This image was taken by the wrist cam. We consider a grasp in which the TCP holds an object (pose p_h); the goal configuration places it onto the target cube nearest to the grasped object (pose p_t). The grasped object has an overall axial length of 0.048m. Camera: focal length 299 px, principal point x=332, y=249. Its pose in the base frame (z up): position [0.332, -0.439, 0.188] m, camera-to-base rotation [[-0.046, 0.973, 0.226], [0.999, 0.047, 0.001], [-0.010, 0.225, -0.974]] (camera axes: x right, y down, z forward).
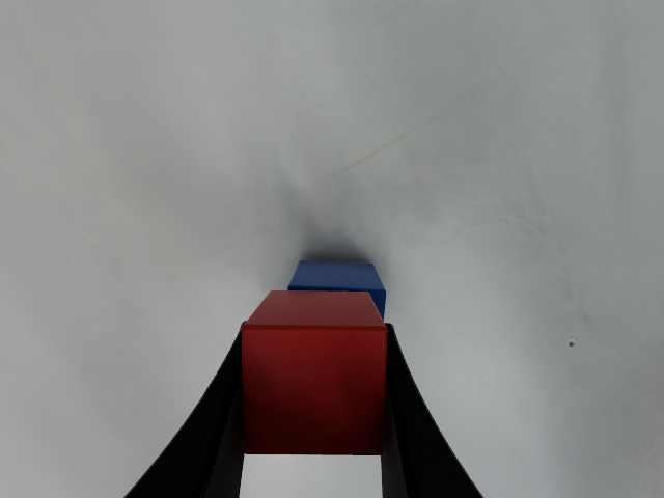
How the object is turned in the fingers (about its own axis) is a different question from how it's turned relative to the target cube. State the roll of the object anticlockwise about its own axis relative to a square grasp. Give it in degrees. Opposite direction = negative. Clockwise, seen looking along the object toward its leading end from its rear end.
1

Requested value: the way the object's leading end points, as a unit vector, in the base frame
[0.12, -0.01, -0.99]

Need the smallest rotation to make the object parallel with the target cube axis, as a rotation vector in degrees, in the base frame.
[1, 7, 0]

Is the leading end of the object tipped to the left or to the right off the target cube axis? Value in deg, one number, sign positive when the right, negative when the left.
-1

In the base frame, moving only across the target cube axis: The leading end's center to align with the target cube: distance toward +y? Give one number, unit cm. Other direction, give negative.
0.78

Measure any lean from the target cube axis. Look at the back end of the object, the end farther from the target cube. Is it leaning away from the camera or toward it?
Toward it

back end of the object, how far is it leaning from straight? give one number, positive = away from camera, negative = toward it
-7°

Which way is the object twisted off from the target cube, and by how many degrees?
Counterclockwise, 2°

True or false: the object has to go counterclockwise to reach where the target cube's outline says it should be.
False.

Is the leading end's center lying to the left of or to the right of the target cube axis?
Left

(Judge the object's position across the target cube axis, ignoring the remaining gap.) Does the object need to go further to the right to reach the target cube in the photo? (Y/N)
Y

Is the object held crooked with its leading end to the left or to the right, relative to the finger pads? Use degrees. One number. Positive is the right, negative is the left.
0
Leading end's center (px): x=319, y=336
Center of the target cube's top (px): x=334, y=333
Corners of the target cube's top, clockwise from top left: x=286, y=285, x=387, y=290, x=379, y=378, x=285, y=373
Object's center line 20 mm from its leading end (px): x=317, y=354
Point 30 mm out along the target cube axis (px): x=334, y=370
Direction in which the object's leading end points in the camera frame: [-0.01, -0.11, 0.99]
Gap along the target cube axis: 0.35 cm
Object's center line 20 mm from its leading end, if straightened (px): x=316, y=359
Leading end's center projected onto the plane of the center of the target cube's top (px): x=319, y=332
